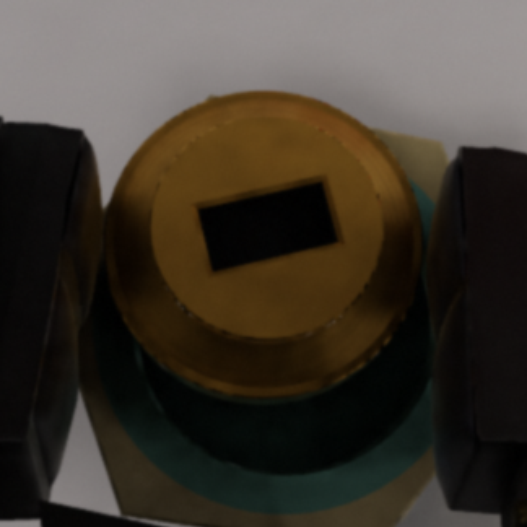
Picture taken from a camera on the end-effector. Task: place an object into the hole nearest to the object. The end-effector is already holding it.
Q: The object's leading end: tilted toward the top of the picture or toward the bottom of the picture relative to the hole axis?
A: Down
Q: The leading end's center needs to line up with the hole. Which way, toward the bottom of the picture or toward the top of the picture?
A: Down
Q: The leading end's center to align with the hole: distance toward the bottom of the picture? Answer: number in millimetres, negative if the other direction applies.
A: 9
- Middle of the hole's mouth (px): (290, 318)
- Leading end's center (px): (266, 253)
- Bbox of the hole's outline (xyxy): [132, 169, 440, 474]
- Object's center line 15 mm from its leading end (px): (268, 228)
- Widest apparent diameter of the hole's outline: 310 px
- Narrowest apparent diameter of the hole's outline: 305 px
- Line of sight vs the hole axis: 6 degrees
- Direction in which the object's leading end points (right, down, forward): [-0.16, 0.25, 0.96]
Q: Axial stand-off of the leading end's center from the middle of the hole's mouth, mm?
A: Hard to tell from nearly end-on: probably 0 to 15 mm. A look from the side would settle it.
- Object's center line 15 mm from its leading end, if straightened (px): (268, 236)
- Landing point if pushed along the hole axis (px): (265, 256)
